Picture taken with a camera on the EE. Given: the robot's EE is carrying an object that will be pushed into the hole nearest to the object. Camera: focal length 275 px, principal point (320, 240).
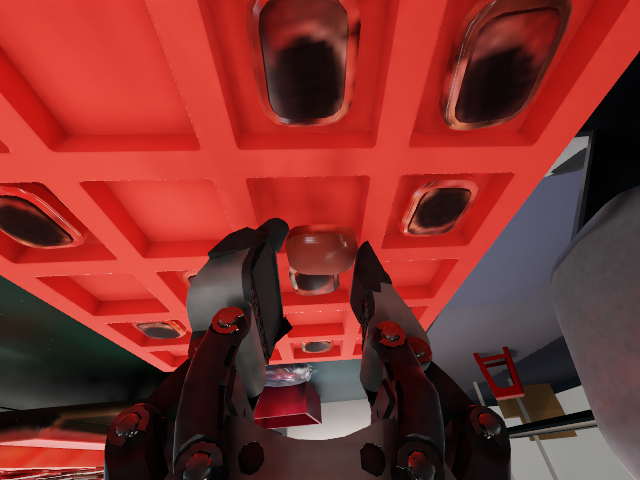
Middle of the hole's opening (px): (311, 220)
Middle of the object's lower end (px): (321, 243)
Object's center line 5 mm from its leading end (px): (321, 252)
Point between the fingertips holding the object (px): (320, 254)
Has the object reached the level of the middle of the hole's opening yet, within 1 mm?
No
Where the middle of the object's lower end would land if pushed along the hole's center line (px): (320, 231)
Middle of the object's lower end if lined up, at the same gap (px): (312, 232)
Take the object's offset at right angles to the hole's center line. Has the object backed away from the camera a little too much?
Yes
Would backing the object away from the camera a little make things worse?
Yes
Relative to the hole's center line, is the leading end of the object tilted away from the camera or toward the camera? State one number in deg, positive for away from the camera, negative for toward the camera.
-8
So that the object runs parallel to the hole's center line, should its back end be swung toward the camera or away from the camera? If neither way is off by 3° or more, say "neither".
Toward
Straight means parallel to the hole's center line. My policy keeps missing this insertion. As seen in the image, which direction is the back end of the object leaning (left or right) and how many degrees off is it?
Left, 4 degrees
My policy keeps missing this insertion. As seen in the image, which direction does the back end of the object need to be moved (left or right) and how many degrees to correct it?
Right, 4 degrees
